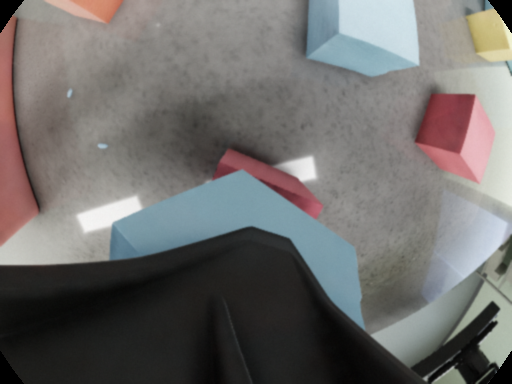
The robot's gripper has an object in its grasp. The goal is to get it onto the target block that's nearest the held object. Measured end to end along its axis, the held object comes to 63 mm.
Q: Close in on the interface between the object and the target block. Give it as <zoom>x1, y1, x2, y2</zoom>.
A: <zoom>150, 80, 430, 360</zoom>
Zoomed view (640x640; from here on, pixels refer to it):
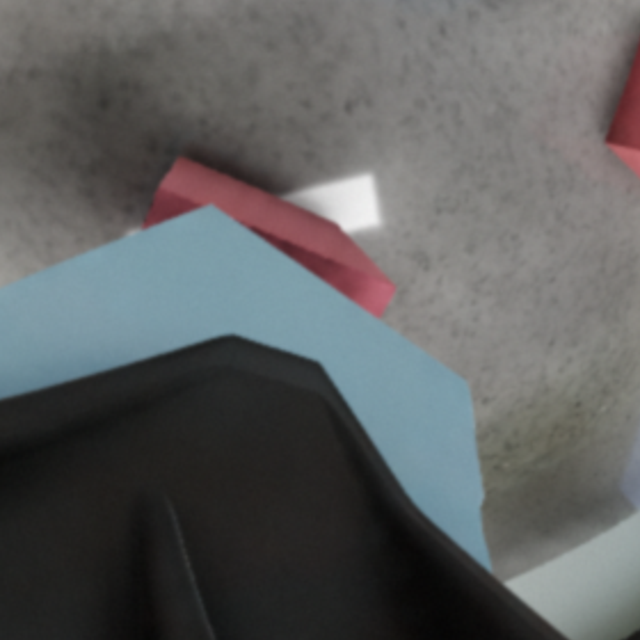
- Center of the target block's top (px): [230, 350]
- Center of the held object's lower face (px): [257, 403]
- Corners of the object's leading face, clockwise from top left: [209, 201], [468, 381], [293, 545], [101, 407]
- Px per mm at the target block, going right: 4.2
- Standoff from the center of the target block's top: 18 mm
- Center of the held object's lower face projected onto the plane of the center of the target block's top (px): [251, 358]
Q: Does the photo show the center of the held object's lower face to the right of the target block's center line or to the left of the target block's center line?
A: Right
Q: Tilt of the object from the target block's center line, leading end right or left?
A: Right
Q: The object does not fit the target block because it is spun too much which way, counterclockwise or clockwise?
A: clockwise
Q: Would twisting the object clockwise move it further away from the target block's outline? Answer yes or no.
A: Yes
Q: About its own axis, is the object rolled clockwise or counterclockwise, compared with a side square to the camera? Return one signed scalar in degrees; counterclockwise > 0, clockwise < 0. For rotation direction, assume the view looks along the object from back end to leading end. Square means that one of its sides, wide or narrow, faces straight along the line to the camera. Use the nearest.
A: -5
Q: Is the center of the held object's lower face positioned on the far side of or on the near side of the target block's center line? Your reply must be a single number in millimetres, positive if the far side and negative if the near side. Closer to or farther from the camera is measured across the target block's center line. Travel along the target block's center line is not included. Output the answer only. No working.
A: 3
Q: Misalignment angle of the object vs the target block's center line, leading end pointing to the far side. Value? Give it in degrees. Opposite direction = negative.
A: 7
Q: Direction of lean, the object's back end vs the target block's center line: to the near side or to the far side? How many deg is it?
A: 7 degrees to the near side
